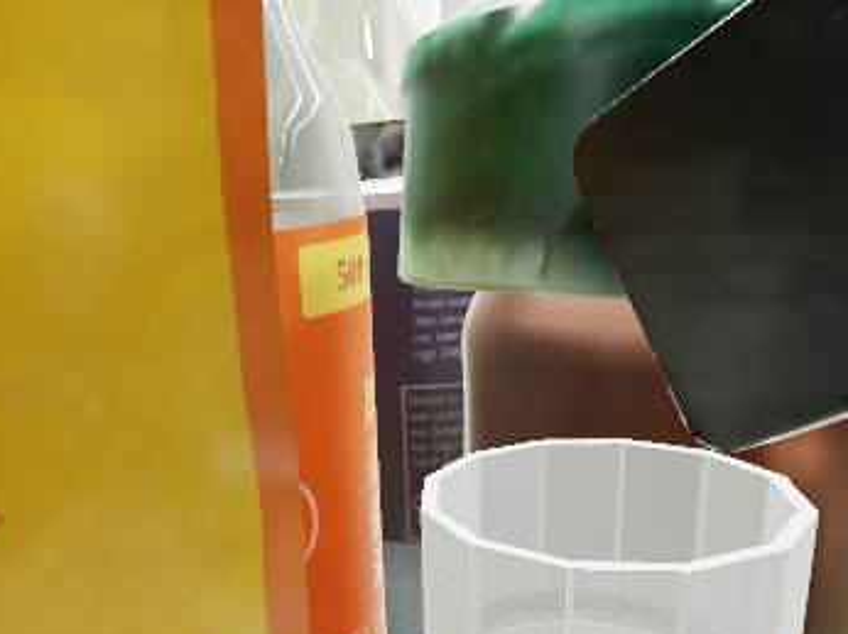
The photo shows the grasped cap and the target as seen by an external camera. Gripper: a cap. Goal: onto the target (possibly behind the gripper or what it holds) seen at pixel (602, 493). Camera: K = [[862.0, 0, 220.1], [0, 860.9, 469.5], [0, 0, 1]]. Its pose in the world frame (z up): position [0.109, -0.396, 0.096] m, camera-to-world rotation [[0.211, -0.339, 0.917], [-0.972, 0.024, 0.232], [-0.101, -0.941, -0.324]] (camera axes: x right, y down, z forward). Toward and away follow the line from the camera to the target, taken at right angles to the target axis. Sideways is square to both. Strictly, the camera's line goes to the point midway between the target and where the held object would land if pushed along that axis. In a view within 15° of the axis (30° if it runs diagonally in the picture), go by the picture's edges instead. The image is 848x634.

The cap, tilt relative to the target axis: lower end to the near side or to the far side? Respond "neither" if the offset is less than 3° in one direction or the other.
near side

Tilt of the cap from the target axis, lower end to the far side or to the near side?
near side

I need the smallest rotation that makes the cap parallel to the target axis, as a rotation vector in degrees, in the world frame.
[-5, -5, 0]

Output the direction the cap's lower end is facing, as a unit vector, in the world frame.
[-0.09, 0.08, -0.99]

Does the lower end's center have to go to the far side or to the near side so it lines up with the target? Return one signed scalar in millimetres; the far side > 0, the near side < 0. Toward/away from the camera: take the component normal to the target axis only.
0.8

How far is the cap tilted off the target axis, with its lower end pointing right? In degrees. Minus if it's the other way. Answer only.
-4

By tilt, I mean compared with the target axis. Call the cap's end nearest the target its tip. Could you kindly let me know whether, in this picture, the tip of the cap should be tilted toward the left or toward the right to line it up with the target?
The tip should be tilted toward the right.

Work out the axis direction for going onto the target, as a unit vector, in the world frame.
[0.00, 0.00, -1.00]
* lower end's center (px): (630, 288)
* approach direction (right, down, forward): [0.10, 0.94, 0.32]
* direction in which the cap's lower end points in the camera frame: [0.00, 0.97, 0.26]
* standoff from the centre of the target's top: 19.2 mm
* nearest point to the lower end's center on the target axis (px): (612, 287)
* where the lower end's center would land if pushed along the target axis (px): (619, 496)
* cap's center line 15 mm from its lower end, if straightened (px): (640, 99)
